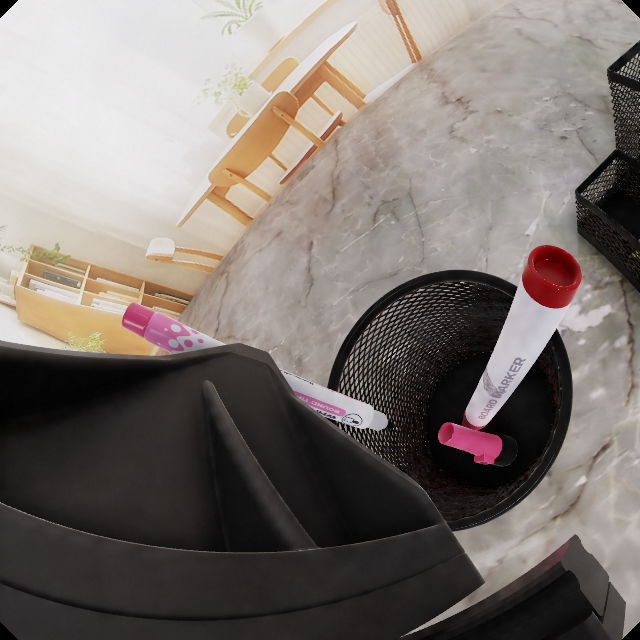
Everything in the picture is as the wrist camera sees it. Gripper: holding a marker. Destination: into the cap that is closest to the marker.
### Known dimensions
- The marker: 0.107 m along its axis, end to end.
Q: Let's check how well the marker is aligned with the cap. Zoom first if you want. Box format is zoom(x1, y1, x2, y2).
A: zoom(300, 350, 470, 520)
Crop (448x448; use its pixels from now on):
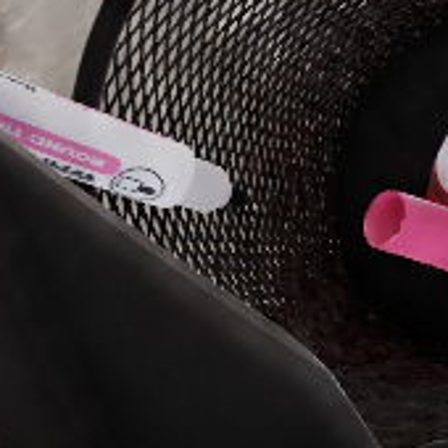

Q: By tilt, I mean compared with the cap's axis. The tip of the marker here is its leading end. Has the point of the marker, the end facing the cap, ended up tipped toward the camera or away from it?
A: Away from it

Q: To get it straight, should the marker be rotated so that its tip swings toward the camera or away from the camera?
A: Toward the camera

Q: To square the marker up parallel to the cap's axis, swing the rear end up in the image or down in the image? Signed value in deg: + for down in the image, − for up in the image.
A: 0
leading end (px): (248, 202)
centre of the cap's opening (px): (383, 218)
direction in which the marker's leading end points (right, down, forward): [0.85, 0.43, 0.32]
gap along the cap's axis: 2.80 cm
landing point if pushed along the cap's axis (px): (376, 243)
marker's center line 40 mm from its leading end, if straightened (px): (14, 116)
